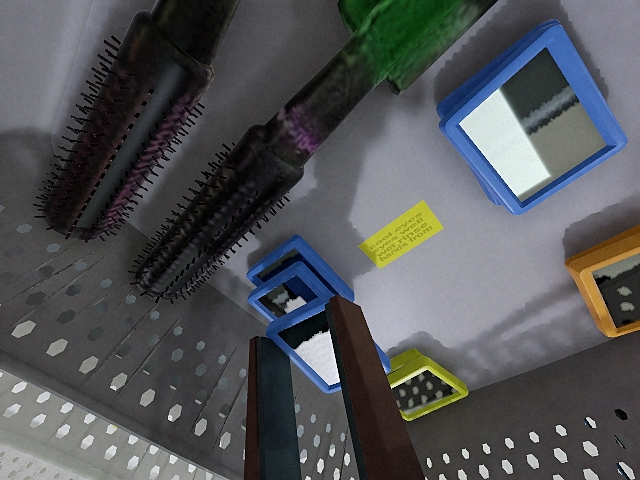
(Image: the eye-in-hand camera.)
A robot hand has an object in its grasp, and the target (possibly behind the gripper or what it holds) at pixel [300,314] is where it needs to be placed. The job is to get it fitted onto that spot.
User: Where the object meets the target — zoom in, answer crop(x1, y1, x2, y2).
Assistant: crop(200, 160, 520, 480)
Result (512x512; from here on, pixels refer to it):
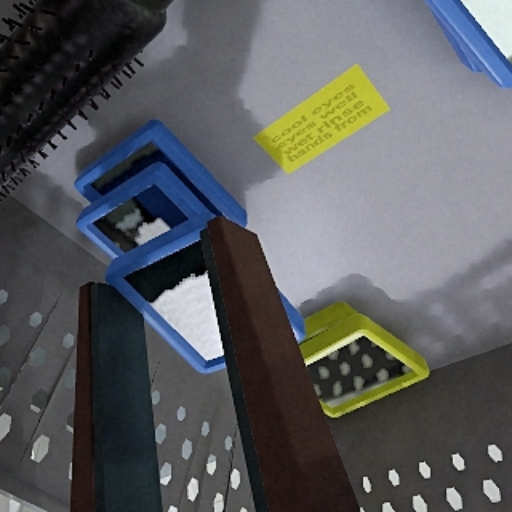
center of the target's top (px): (161, 247)
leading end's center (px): (206, 290)
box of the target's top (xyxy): [70, 170, 250, 309]
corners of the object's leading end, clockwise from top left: (106, 260), (210, 206), (307, 320), (203, 357)
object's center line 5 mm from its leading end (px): (205, 303)
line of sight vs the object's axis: 48°
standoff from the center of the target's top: 16.7 mm
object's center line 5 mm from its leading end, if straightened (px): (205, 303)

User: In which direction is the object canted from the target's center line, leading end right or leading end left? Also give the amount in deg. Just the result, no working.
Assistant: 2° right

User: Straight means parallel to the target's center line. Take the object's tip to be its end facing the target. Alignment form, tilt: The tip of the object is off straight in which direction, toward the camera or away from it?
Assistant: The tip is off straight by 2° away from the camera.

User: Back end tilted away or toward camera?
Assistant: toward

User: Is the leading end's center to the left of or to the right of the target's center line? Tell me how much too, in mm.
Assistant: 17.5 mm right

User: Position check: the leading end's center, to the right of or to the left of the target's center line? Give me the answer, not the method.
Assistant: right
